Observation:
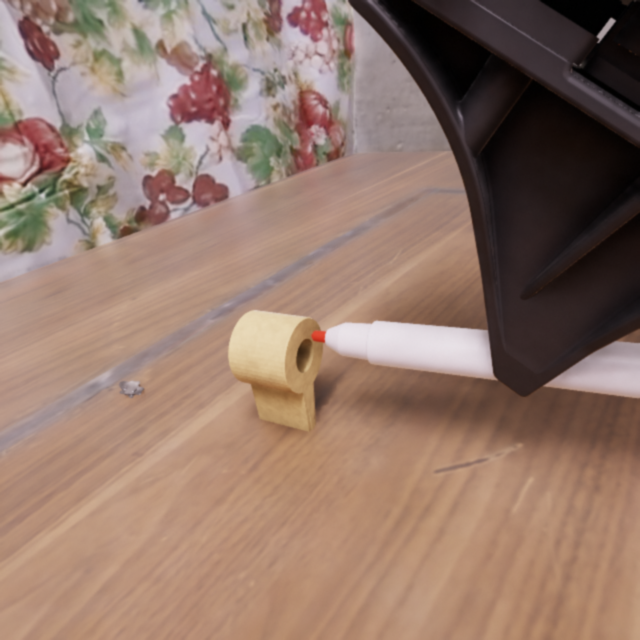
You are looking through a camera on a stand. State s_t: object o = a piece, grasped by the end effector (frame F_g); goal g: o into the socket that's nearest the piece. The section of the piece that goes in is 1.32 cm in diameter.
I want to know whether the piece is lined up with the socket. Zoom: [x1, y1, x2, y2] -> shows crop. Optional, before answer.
[240, 260, 430, 450]
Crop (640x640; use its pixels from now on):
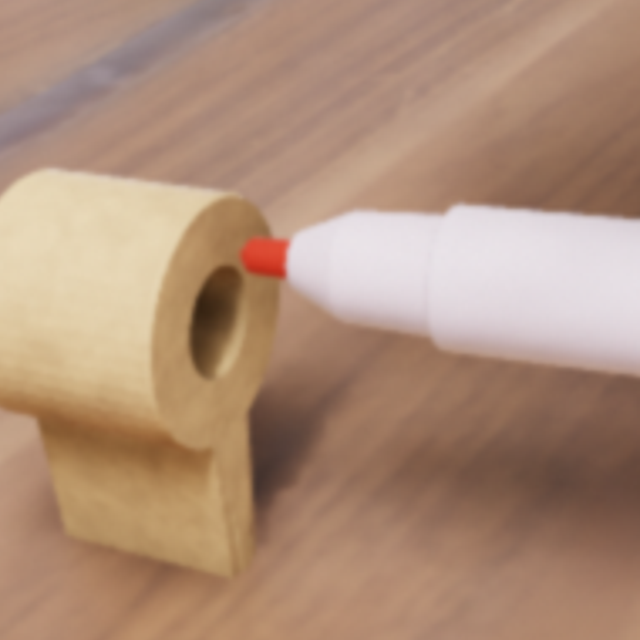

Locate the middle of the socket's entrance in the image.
[219, 322]

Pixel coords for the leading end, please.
[237, 253]

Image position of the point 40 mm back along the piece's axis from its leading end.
[562, 289]

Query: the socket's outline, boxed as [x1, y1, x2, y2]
[189, 264, 247, 380]

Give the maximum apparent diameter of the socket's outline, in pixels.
117 px

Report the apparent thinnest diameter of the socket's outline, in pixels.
56 px

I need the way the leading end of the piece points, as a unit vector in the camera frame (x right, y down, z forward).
[-0.89, -0.08, 0.44]

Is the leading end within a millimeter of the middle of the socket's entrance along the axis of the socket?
no

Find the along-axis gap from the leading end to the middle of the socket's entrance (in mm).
3.3 mm

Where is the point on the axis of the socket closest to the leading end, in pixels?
[242, 326]

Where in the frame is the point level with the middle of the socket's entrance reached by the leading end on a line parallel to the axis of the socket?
[214, 250]

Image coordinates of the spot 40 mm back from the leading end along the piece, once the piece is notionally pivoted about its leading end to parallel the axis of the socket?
[559, 302]

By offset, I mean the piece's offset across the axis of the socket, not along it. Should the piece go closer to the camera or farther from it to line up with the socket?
Farther

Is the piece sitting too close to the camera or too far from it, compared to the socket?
Too close

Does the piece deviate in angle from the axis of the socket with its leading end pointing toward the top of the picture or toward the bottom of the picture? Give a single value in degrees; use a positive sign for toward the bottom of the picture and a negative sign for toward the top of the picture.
2
